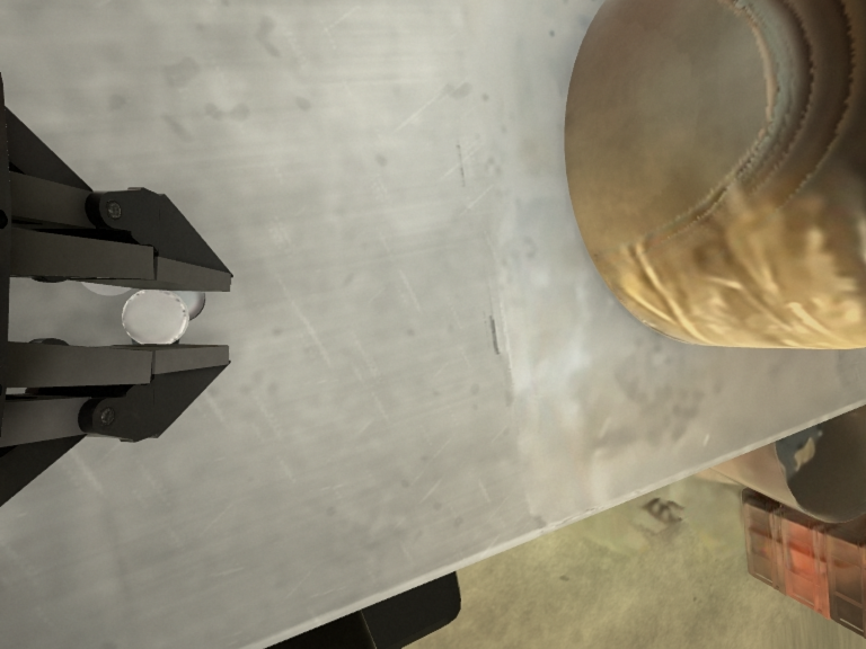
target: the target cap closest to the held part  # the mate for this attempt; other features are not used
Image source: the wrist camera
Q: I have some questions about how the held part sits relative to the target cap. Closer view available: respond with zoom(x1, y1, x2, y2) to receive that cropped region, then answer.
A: zoom(90, 230, 240, 380)
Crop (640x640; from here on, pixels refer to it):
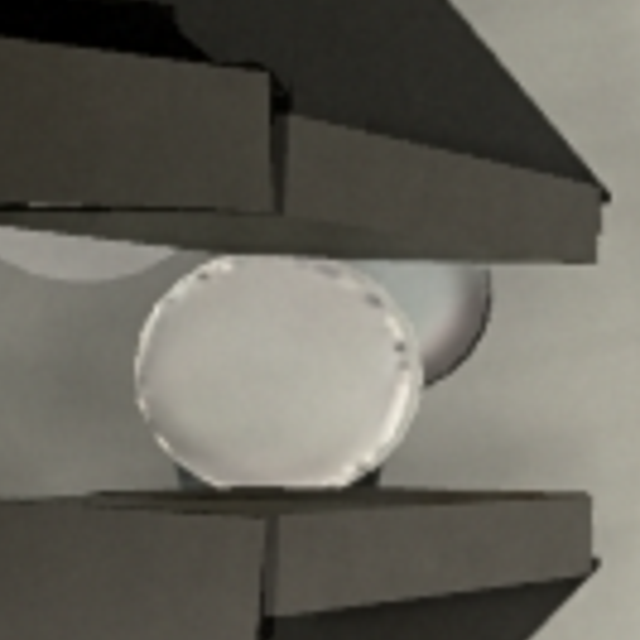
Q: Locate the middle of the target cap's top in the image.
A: (371, 290)
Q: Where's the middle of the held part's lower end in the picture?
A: (285, 373)
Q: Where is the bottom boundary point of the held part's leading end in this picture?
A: (289, 497)
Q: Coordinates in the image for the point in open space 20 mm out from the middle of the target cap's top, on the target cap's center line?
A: (343, 293)
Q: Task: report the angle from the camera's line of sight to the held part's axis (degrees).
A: 12.2 degrees
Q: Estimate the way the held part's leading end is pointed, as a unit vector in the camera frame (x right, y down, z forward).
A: [-0.31, -0.04, 0.95]
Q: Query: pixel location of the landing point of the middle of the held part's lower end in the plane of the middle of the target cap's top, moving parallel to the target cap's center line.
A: (324, 360)
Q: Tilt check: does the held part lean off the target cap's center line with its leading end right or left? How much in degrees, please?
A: Can't tell exactly from this view: probably between 21.0 degrees left and 11.0 degrees right. I'd look again from closer, or from another side.
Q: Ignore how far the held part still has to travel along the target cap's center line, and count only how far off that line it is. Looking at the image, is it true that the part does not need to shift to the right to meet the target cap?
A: No
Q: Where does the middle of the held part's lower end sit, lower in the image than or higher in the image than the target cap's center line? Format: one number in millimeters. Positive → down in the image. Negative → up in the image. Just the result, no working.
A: 6.1
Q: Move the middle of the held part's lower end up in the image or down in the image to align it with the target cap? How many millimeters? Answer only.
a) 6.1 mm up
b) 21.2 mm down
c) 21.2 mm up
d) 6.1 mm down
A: a
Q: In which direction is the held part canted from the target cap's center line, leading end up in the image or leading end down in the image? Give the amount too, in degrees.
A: Can't tell exactly from this view: probably between 18.0 degrees up and 18.0 degrees down. A closer look or another angle would help.
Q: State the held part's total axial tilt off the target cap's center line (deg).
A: 4.8 degrees
